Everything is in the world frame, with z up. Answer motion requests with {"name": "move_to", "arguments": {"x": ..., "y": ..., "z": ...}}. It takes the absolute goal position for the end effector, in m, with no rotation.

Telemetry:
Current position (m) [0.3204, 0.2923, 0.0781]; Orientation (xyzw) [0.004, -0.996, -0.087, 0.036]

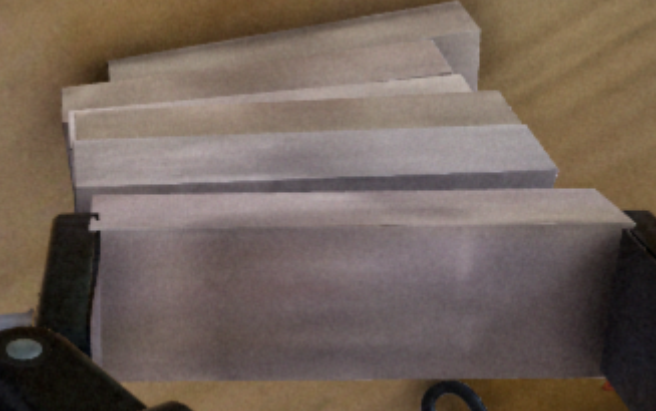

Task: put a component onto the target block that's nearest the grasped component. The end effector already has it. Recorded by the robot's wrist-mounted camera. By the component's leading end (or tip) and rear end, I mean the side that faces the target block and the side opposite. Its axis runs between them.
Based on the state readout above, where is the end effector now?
[0.3204, 0.2923, 0.0781]
